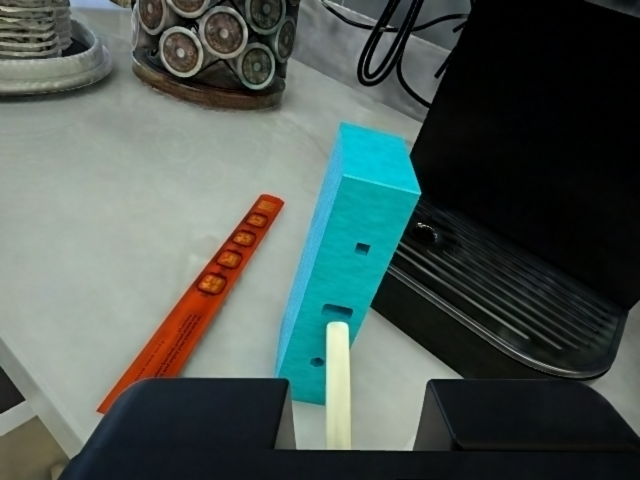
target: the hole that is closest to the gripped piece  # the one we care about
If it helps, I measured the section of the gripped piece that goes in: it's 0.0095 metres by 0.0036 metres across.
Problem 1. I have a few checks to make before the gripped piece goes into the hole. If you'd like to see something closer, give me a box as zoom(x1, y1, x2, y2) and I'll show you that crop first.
zoom(280, 290, 400, 410)
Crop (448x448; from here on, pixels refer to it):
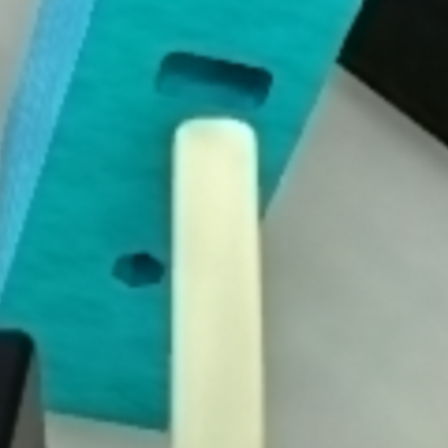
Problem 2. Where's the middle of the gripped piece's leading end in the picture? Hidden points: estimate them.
(214, 122)
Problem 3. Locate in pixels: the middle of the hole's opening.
(213, 82)
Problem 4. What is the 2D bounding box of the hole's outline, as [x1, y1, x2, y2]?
[155, 52, 271, 111]
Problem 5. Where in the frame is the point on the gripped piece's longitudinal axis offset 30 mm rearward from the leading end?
(218, 391)
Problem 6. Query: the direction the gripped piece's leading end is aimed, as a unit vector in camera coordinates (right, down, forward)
[0.01, -0.80, 0.59]
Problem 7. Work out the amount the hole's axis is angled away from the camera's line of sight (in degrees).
45 degrees
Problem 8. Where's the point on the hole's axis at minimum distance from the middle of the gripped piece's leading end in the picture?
(213, 124)
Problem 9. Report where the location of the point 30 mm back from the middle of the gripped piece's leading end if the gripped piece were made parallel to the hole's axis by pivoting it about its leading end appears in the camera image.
(217, 348)
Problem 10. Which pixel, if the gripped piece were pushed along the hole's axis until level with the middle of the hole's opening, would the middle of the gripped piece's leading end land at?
(214, 80)
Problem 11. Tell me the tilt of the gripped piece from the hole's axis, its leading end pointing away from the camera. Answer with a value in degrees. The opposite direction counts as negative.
-18
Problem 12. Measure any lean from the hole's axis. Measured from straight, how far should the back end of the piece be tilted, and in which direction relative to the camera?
18°, toward the camera
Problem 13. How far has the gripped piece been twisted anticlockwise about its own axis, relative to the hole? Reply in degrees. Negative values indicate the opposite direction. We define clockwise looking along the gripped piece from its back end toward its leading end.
+14
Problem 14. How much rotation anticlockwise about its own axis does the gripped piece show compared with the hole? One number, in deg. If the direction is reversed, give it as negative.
+14
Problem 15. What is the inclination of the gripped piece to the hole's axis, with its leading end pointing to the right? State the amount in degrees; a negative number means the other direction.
0
